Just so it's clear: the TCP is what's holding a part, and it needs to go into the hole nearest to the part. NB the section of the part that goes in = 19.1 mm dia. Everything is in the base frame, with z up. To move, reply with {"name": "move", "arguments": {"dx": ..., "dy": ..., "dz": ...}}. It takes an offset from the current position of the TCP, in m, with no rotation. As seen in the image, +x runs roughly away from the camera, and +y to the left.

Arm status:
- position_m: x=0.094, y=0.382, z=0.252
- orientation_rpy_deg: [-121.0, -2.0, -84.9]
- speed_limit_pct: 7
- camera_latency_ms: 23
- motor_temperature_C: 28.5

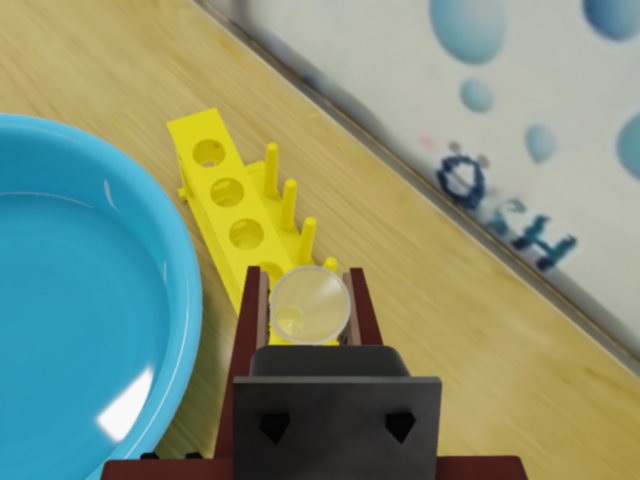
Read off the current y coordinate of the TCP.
0.382 m
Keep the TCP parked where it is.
{"name": "move", "arguments": {"dx": 0.000, "dy": 0.000, "dz": 0.000}}
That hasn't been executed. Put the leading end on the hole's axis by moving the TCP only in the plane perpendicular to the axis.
{"name": "move", "arguments": {"dx": 0.000, "dy": 0.000, "dz": 0.000}}
